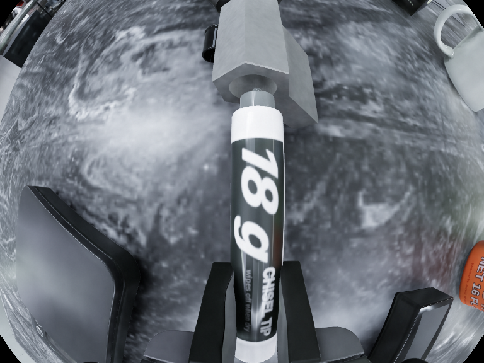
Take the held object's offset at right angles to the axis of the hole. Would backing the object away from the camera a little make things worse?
No
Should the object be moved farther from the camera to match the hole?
Yes
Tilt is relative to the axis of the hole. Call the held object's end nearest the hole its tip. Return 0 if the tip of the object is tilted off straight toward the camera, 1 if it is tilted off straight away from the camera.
0
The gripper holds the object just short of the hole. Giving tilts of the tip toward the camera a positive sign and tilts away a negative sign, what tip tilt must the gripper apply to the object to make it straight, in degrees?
-2.9°
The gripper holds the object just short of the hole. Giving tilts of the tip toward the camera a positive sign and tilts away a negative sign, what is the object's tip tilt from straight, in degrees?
+2.9°
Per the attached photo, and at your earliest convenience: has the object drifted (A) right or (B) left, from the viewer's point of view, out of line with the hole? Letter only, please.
A
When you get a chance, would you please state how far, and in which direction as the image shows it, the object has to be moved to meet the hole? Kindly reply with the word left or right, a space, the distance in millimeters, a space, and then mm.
left 1 mm
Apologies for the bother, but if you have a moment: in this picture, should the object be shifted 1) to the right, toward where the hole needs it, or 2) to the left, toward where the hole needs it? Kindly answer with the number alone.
2
